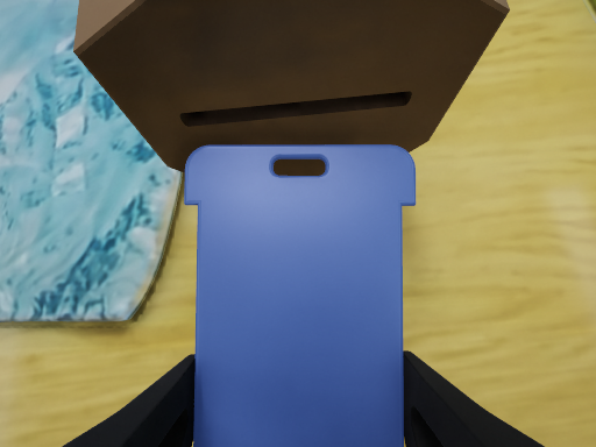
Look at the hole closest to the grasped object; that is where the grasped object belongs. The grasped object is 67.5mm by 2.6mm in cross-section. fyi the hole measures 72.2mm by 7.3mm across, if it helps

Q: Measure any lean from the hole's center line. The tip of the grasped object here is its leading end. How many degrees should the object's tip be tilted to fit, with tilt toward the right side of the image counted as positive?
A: -6.5°

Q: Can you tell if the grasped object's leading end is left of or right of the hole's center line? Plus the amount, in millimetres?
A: 0.2 mm left

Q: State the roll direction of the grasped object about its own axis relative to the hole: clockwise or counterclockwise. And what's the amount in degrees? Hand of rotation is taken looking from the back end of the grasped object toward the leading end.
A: 0.9° counterclockwise

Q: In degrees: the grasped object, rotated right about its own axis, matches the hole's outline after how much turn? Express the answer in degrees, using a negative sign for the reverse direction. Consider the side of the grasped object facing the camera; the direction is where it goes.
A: 0.9

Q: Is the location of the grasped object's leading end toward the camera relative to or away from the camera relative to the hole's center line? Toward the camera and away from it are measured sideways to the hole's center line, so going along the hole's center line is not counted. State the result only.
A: toward

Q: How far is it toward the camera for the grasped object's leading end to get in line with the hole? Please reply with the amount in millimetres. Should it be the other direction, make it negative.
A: -2.9

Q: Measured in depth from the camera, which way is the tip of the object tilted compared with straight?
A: Toward the camera

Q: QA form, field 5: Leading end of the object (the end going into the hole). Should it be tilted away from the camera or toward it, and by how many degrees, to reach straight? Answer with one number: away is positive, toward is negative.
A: 14.8°

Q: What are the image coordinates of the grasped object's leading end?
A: (299, 145)

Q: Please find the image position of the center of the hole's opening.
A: (296, 109)

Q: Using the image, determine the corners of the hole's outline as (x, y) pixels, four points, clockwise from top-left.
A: (177, 113), (413, 90), (407, 105), (185, 127)

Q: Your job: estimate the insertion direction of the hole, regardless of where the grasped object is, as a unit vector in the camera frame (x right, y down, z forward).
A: [-0.10, -0.95, 0.30]

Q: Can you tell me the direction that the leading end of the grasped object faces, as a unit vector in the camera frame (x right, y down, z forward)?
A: [0.01, -1.00, 0.05]

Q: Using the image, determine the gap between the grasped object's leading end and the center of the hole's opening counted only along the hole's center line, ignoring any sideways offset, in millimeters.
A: 14.3

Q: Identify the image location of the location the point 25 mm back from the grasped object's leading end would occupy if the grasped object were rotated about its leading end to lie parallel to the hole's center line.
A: (308, 225)

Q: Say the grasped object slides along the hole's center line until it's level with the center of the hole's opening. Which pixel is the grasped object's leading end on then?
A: (294, 103)
